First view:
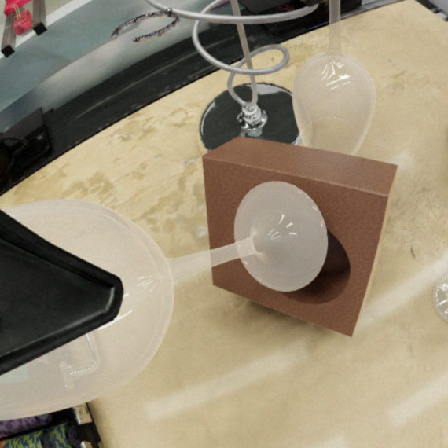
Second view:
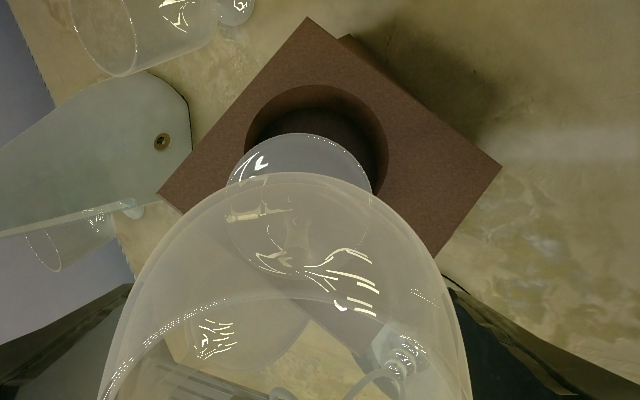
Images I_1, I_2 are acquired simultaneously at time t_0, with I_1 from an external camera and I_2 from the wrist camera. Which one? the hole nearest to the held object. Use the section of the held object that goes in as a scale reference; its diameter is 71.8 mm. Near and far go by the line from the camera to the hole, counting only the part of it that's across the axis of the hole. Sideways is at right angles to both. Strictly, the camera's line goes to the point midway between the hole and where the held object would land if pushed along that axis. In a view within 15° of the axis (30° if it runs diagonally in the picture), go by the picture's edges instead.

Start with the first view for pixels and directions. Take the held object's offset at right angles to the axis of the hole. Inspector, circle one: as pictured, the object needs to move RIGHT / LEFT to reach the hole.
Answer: Right
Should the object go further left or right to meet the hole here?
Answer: right
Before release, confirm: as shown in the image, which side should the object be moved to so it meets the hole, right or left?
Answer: Right
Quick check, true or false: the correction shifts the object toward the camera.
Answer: False
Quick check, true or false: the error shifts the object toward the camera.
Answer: True
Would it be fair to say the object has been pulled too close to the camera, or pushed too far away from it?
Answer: pulled
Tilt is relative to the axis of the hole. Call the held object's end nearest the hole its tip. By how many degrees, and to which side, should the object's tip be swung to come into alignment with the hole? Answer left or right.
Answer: 17 degrees, left
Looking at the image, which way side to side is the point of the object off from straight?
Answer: Right
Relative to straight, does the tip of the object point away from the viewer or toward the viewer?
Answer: away
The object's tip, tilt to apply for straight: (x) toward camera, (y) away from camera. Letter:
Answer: x
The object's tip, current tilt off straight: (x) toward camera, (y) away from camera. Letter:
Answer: y
